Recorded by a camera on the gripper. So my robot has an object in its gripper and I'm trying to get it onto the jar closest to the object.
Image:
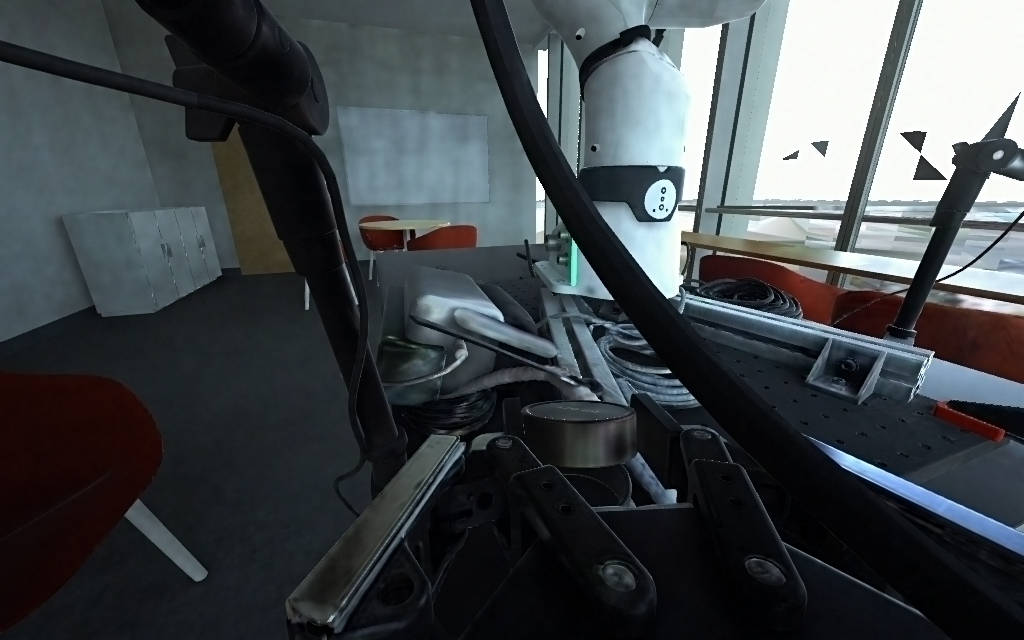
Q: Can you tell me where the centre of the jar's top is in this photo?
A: (577, 475)
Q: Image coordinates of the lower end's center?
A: (578, 448)
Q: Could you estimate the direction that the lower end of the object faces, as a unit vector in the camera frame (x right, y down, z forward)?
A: [0.02, 1.00, -0.05]
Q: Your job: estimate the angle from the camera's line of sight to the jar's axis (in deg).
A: 50 deg
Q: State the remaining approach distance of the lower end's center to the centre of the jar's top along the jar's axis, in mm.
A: 13.9 mm
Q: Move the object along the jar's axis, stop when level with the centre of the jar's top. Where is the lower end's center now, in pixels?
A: (576, 476)
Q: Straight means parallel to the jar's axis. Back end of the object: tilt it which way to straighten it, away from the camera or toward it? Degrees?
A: Toward the camera, 21°
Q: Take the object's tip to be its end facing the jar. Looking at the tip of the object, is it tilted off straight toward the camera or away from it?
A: Toward
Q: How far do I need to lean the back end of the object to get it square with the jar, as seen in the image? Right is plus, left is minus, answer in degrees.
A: 5°
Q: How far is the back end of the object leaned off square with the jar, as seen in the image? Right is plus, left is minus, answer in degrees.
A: -5°
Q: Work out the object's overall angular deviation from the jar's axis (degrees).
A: 22 deg
